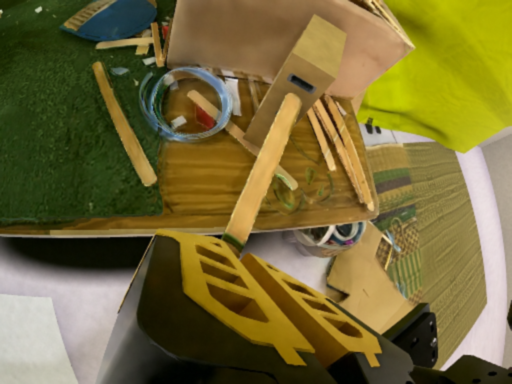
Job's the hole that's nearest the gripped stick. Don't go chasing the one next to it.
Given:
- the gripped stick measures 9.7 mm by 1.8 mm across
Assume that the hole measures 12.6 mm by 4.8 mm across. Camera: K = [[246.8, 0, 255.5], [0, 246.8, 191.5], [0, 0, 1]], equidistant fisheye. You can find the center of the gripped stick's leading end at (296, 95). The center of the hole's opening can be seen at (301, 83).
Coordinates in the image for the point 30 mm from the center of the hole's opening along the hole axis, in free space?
(285, 123)

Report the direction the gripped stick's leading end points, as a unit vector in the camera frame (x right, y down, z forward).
[0.37, -0.88, 0.31]

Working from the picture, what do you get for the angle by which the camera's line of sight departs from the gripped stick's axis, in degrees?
48

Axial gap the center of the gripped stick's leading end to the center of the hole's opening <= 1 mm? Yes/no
No

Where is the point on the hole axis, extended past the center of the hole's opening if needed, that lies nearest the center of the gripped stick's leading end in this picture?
(299, 89)

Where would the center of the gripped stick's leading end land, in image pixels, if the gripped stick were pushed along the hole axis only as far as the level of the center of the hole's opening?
(298, 89)

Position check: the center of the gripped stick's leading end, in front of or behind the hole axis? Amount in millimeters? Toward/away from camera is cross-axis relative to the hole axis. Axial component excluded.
4 mm behind

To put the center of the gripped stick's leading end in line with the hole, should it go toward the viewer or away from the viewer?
Toward

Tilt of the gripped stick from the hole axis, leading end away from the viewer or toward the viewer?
Toward

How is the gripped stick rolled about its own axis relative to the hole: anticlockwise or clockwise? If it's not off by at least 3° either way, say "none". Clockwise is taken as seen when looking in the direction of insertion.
Clockwise

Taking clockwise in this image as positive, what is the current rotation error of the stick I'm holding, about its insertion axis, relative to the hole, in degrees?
+9°

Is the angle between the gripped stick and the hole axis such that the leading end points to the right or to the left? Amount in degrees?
1° right

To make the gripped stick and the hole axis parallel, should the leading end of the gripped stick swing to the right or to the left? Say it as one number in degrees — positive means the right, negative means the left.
-1

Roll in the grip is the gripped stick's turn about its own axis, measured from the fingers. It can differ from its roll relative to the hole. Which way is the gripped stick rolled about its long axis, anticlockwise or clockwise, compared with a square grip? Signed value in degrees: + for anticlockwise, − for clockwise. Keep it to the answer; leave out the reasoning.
+2
